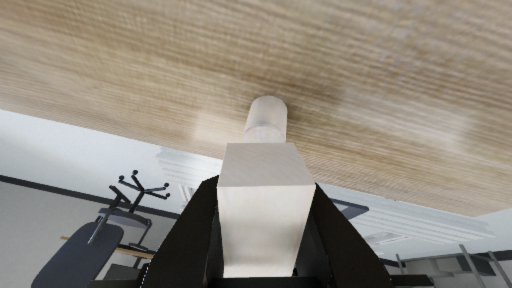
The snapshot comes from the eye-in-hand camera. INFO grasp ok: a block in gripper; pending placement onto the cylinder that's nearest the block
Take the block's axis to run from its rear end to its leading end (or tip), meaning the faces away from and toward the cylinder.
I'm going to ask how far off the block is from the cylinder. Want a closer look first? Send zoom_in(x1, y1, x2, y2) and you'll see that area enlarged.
zoom_in(140, 90, 330, 280)
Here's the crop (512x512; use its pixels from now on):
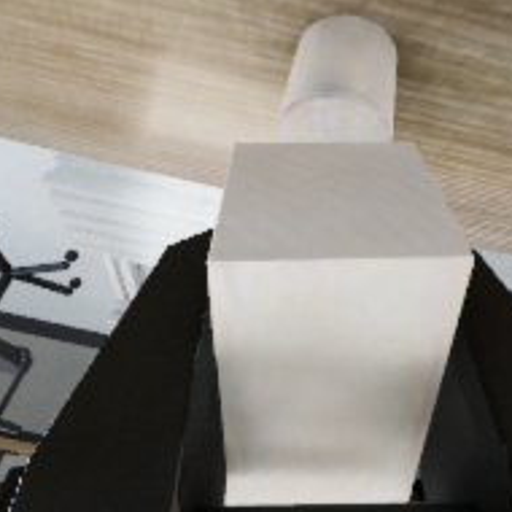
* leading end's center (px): (316, 278)
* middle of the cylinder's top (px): (333, 135)
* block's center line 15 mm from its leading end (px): (320, 343)
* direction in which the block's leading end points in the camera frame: [-0.05, -0.48, 0.88]
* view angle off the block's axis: 45°
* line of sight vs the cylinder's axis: 49°
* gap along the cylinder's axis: 38 mm
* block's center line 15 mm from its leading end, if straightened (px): (303, 359)
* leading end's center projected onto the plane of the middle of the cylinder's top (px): (339, 132)
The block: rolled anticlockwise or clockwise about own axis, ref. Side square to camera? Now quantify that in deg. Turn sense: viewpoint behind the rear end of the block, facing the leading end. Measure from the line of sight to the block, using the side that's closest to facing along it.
6° clockwise
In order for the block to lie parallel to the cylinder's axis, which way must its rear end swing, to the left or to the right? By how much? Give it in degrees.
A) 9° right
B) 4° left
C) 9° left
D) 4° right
C
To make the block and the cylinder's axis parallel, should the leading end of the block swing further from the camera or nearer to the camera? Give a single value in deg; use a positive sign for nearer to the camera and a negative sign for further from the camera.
22
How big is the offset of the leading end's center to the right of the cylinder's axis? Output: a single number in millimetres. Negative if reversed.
1
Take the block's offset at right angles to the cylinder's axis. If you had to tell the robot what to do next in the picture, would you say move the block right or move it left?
I'd say move it left.
